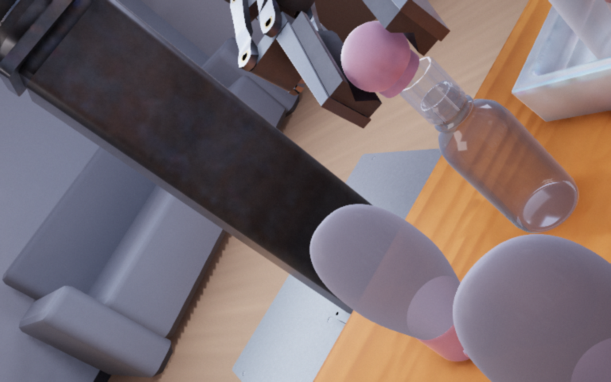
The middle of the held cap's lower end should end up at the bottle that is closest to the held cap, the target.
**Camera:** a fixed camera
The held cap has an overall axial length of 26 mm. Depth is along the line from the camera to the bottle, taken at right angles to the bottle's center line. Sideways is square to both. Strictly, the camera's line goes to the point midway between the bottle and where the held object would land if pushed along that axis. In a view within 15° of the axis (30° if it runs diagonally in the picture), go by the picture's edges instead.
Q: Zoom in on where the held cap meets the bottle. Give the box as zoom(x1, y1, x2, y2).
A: zoom(320, 0, 470, 150)
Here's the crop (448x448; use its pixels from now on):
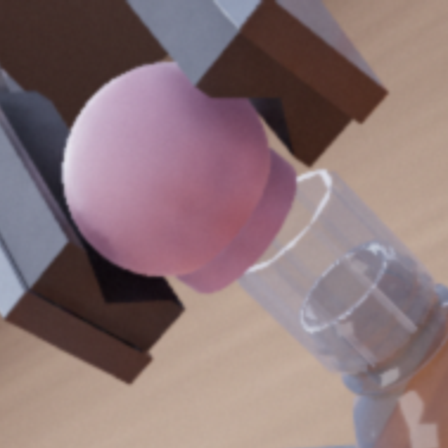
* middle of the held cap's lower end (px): (242, 228)
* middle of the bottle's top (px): (280, 221)
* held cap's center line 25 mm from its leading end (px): (91, 115)
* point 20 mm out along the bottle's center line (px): (175, 117)
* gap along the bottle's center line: 4.9 mm
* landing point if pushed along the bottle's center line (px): (268, 253)
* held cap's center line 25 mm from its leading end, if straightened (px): (104, 93)
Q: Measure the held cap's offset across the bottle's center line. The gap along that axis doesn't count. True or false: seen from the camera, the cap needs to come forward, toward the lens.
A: False
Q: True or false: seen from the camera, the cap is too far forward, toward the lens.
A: True
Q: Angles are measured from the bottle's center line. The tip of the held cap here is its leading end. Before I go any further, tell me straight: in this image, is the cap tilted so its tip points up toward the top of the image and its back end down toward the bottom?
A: Yes
